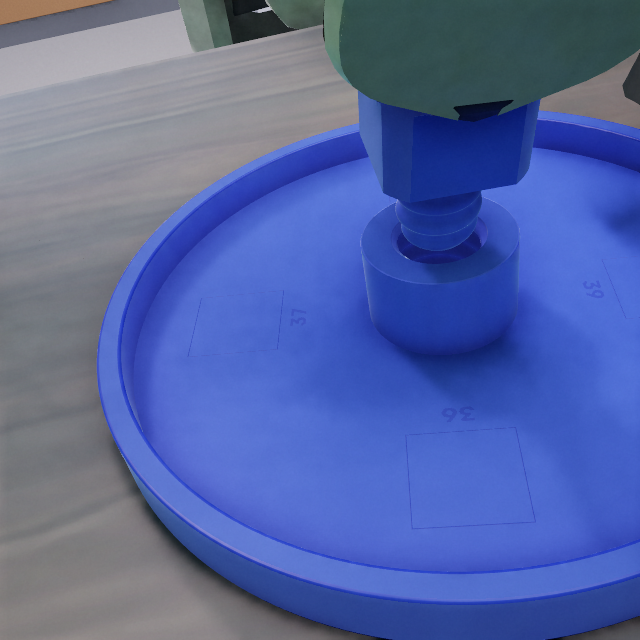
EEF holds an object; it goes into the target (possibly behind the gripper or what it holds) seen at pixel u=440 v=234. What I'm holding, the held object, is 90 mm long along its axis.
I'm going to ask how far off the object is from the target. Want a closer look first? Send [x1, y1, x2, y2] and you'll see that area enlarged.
[270, 60, 550, 340]
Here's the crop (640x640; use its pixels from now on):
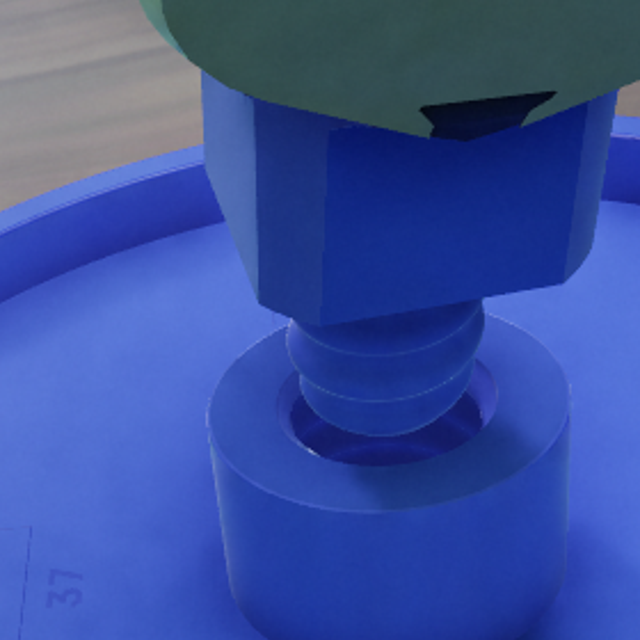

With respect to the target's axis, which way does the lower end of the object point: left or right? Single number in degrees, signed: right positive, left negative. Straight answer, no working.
-5

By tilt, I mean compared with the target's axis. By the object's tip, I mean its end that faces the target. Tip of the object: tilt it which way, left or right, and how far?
5° to the right

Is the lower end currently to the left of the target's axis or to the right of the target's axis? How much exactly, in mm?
Left, 1 mm

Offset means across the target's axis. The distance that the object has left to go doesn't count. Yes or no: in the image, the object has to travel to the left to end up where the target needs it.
No

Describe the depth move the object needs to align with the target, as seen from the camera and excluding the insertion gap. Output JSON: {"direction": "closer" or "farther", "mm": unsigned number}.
{"direction": "farther", "mm": 4}

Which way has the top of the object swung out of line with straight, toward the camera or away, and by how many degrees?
Toward the camera, 6°

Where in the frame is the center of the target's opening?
(388, 398)

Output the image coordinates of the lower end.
(377, 393)

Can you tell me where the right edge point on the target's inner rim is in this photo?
(498, 390)

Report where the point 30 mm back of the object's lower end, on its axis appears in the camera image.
(389, 175)

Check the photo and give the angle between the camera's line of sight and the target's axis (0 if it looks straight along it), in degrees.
54°

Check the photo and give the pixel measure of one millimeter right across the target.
8.4

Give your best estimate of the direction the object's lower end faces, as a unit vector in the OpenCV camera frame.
[0.07, 0.68, 0.73]

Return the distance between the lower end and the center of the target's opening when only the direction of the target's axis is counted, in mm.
4 mm

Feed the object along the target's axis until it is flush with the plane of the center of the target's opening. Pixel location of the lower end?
(378, 419)

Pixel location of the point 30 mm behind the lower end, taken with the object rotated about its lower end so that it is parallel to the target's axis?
(362, 162)
